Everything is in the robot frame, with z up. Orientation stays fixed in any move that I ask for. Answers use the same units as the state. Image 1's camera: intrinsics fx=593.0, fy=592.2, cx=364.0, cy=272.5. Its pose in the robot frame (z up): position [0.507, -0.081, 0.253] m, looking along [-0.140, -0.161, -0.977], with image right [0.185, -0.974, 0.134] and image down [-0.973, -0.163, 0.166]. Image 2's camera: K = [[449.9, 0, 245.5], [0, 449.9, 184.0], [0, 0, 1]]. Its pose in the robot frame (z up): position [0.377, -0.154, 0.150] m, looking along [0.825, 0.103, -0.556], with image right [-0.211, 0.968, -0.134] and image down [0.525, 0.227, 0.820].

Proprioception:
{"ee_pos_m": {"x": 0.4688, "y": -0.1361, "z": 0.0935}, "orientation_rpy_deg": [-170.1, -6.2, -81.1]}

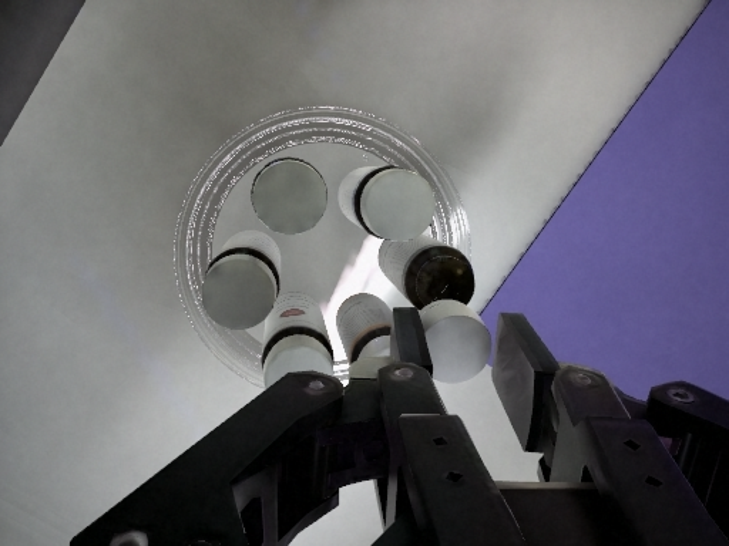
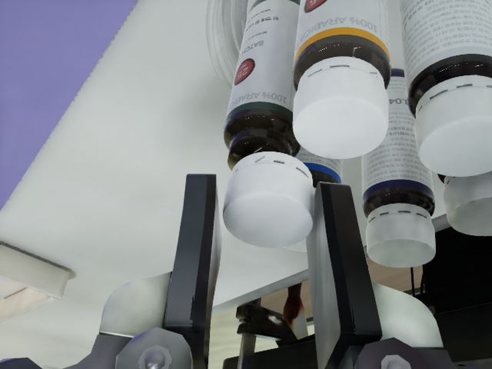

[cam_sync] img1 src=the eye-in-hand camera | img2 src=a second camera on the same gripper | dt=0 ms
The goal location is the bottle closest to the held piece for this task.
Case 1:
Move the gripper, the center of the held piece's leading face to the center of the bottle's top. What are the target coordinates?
{"x": 0.4807, "y": -0.1381, "z": 0.0810}
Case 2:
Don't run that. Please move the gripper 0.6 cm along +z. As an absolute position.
{"x": 0.4688, "y": -0.1361, "z": 0.0995}
